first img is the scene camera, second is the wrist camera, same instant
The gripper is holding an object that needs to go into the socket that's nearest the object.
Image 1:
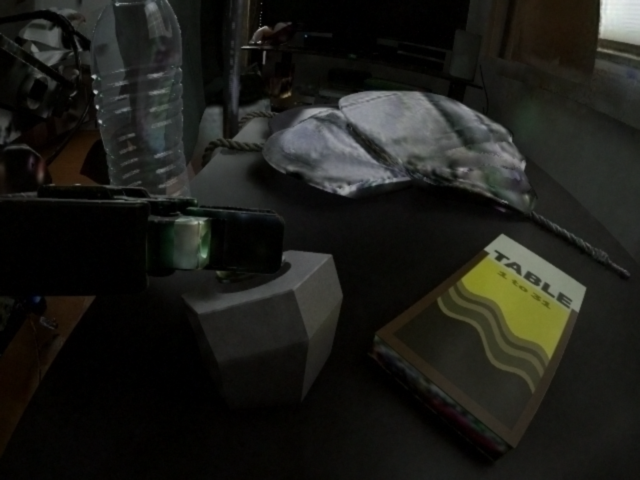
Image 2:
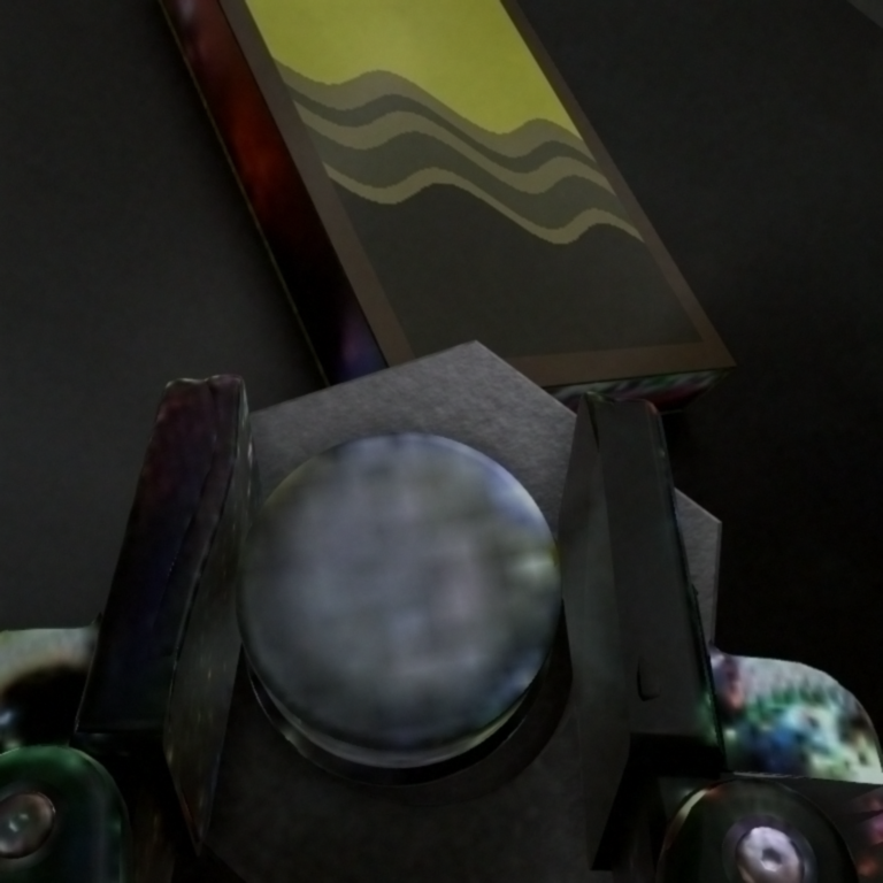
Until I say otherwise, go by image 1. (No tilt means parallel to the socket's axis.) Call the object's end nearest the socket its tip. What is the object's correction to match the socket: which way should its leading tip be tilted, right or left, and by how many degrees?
Right, 2 degrees
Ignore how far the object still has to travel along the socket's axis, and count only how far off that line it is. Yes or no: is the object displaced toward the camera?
No
